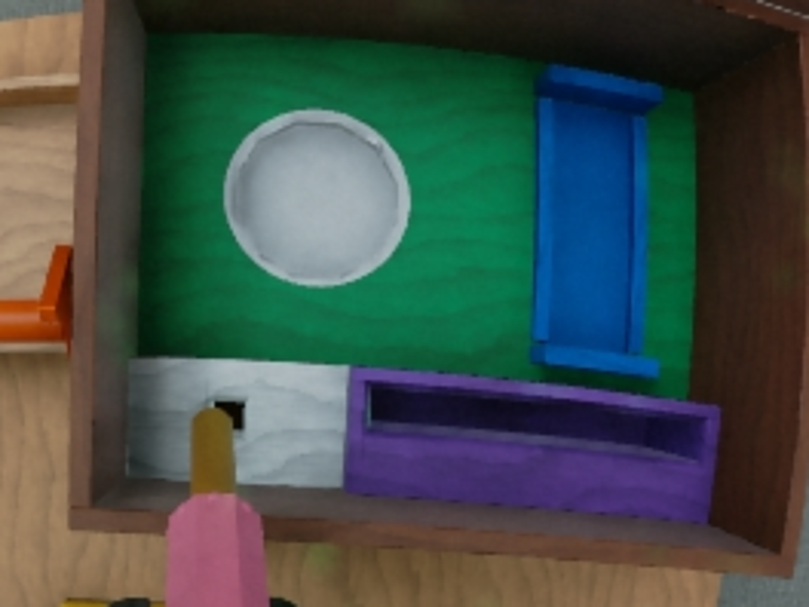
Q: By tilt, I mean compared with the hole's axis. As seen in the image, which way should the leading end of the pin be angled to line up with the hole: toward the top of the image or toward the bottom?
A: bottom
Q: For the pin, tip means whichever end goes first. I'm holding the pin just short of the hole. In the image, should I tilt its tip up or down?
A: Down
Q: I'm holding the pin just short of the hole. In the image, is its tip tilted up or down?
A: Up
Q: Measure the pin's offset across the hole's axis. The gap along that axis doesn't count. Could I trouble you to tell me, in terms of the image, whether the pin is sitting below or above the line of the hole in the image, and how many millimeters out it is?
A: Above, 3.1 mm
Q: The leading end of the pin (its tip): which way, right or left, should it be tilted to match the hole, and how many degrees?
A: Right, 4°
